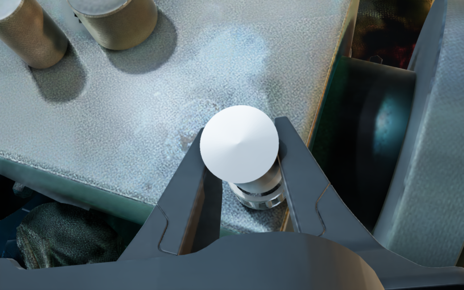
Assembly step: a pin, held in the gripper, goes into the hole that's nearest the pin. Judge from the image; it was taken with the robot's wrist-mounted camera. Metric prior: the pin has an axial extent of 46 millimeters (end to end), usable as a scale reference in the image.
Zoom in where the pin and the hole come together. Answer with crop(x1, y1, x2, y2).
crop(170, 50, 340, 220)
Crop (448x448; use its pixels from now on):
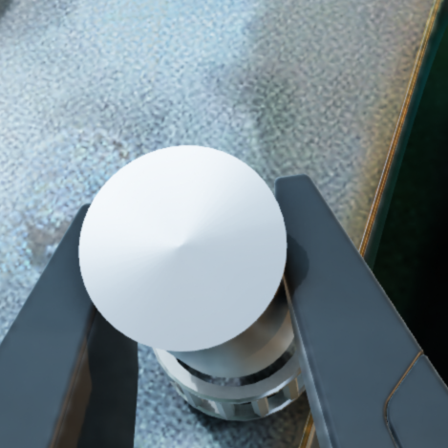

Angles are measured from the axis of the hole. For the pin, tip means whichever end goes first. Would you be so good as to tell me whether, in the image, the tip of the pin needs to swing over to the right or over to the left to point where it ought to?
It needs to swing 4° over to the left.

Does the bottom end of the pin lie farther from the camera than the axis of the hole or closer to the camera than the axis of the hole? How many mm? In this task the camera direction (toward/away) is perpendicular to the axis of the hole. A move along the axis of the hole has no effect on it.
0 mm

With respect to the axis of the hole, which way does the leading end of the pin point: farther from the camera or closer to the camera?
Farther

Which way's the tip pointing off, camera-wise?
Away from the camera.
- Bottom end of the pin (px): [229, 306]
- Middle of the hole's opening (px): [233, 316]
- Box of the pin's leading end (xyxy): [158, 235, 301, 378]
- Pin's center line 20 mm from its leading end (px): [211, 284]
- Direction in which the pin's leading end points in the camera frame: [0.16, 0.18, 0.97]
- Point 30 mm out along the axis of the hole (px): [211, 245]
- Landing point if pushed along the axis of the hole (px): [233, 318]
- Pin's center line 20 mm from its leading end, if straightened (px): [215, 259]
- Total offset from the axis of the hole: 0 mm
